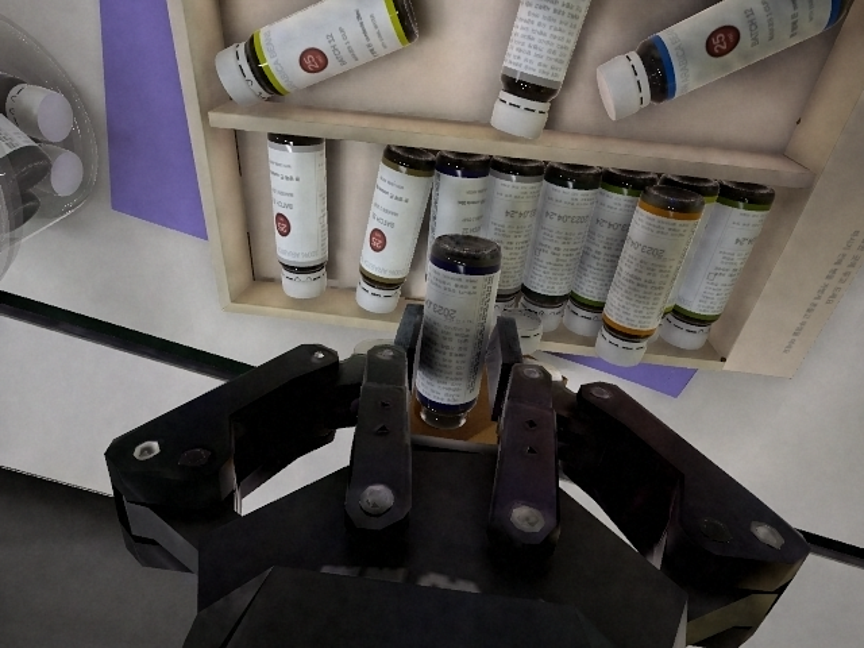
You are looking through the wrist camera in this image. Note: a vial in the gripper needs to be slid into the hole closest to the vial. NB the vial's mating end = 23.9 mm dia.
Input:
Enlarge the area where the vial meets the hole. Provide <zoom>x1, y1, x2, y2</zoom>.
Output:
<zoom>270, 140, 640, 510</zoom>
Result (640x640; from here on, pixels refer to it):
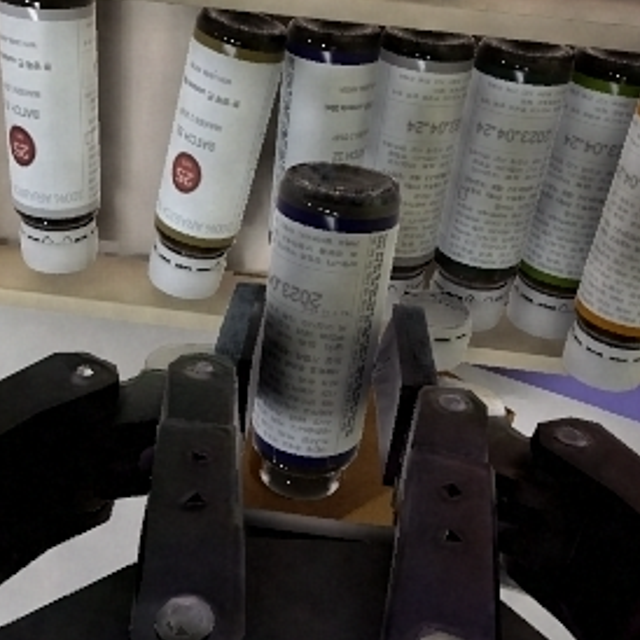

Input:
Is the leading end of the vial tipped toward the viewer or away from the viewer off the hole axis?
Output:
toward

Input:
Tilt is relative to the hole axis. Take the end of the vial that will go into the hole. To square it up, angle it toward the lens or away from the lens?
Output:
Away from the lens

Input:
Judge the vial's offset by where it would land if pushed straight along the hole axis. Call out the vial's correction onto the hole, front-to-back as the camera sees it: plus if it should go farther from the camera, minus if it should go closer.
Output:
+15.8 mm

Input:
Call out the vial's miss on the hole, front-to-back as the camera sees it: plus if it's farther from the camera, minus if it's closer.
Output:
-15.8 mm

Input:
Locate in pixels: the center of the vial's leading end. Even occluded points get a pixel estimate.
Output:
(300, 473)

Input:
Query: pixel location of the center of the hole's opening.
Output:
(296, 464)

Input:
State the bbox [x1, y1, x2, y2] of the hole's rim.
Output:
[247, 432, 345, 500]

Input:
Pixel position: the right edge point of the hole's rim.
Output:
(345, 472)

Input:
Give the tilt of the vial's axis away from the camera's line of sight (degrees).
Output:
52.7

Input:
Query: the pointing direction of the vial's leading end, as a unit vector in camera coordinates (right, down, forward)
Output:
[-0.10, 0.89, 0.45]

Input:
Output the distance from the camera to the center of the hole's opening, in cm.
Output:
21.2 cm

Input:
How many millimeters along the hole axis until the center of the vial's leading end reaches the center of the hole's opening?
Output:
11.5 mm

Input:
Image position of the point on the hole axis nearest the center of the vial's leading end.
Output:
(301, 429)

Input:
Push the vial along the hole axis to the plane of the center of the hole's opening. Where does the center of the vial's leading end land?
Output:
(295, 510)

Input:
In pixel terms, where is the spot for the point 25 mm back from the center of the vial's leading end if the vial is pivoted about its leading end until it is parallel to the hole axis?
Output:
(313, 386)
